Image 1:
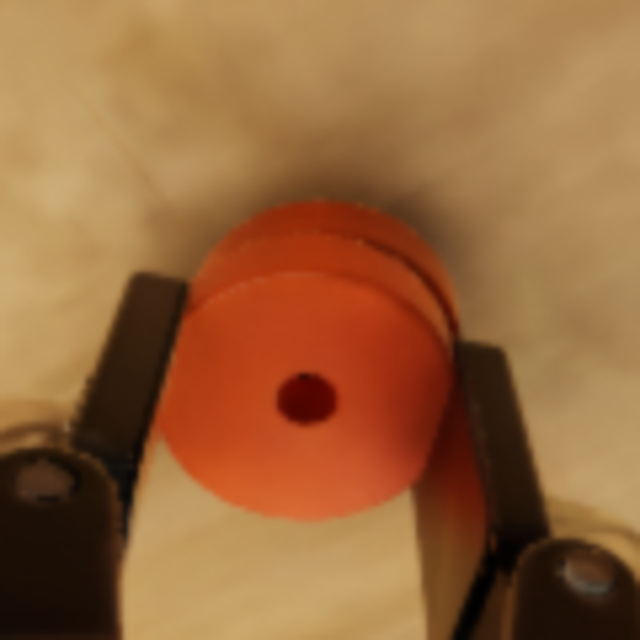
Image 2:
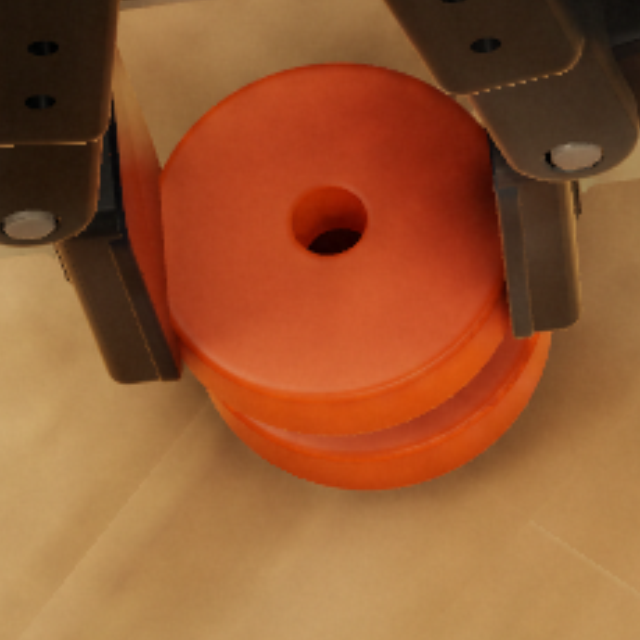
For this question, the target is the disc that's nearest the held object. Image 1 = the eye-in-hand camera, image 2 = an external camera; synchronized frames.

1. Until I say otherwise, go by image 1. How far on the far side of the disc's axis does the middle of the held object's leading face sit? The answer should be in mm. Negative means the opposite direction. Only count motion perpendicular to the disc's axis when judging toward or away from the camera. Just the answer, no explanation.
-2

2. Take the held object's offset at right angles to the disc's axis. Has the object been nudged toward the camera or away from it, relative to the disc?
Toward it

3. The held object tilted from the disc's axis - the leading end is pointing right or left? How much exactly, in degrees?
1° left

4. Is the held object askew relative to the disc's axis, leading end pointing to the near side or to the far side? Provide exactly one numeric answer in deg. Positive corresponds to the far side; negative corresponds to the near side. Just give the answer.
1

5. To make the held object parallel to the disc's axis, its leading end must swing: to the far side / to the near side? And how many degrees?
1° to the near side
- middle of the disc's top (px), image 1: (321, 358)
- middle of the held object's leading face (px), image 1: (308, 357)
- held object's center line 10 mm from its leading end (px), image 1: (305, 403)
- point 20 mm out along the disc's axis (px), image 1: (315, 456)
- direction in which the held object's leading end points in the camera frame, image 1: [-0.04, -0.45, 0.89]
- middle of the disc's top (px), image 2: (363, 288)
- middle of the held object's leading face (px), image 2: (340, 269)
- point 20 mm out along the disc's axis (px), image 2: (341, 207)
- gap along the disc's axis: 2 mm
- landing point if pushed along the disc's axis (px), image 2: (343, 278)
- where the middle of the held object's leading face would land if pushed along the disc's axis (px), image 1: (309, 347)

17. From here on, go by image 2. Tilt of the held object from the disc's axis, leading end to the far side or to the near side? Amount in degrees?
1° to the near side

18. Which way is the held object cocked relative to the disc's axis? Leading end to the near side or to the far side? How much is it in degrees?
1° to the near side
